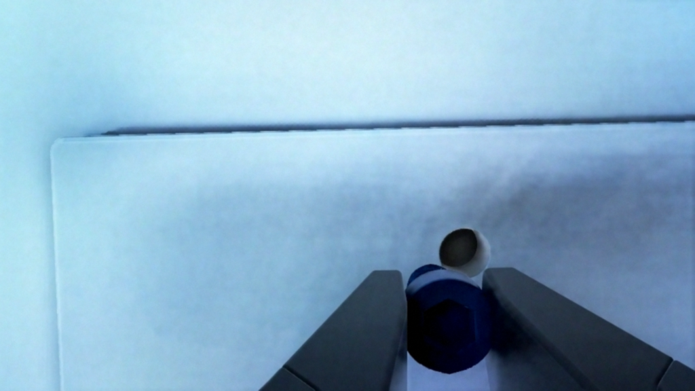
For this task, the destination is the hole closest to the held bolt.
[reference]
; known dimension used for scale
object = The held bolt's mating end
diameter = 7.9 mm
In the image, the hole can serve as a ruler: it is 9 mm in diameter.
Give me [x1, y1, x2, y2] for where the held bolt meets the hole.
[300, 171, 520, 391]
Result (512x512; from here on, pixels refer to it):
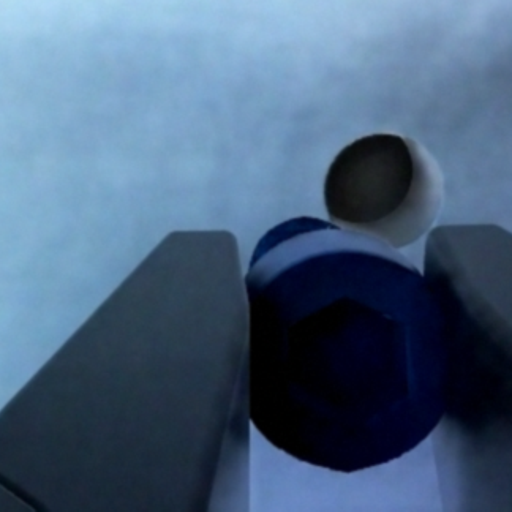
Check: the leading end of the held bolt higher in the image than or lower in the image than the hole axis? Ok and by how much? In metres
0.004 m lower
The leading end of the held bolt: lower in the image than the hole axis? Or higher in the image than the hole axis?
Lower
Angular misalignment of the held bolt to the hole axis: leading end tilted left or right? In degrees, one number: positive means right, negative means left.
+1.0
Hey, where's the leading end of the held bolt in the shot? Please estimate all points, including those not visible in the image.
[304, 271]
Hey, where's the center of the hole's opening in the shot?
[383, 191]
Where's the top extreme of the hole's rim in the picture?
[384, 133]
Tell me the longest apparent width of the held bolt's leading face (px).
114
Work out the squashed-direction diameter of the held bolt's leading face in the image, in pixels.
111
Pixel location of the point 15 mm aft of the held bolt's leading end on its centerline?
[324, 315]
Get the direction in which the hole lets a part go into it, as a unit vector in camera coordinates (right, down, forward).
[0.01, -0.05, 1.00]
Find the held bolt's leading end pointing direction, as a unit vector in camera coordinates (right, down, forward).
[0.02, -0.06, 1.00]
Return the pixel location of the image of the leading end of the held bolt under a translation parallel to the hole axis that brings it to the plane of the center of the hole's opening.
[286, 240]
